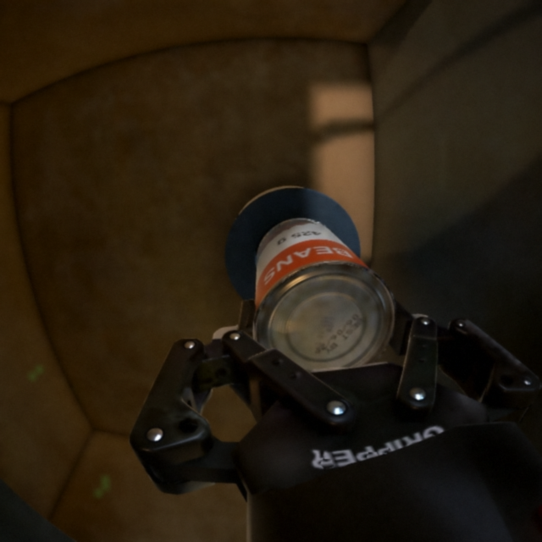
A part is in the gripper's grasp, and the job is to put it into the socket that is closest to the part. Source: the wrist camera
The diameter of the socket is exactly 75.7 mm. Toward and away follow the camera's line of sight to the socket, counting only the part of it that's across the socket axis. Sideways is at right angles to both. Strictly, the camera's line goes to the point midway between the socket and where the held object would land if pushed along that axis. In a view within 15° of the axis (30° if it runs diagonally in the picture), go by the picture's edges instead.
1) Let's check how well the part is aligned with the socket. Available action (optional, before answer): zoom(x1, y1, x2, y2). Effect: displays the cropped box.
zoom(200, 170, 390, 360)
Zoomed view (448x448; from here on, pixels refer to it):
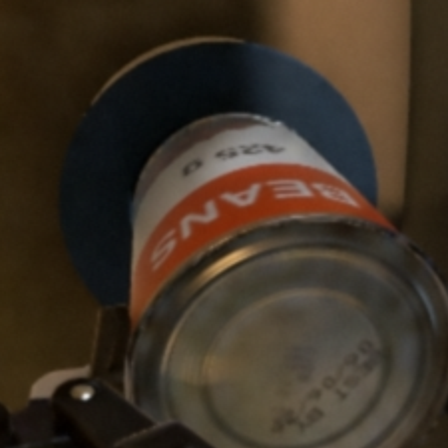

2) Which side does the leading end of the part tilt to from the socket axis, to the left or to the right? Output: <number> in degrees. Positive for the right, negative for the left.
1

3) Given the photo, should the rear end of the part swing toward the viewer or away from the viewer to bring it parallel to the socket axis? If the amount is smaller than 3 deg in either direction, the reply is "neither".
neither

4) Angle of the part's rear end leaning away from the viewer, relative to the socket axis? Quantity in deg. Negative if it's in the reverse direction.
1

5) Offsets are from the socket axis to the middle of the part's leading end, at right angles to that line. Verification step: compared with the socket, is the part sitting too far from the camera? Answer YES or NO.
NO

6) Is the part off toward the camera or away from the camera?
toward the camera

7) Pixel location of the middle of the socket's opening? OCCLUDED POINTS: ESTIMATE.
[222, 206]

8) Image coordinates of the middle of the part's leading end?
[235, 214]

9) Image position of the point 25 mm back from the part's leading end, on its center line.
[245, 238]

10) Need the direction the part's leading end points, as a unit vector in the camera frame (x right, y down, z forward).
[-0.03, -0.35, 0.94]

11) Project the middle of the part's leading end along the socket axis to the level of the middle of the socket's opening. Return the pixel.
[226, 194]

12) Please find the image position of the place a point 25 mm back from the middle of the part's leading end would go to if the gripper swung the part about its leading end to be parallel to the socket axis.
[245, 236]
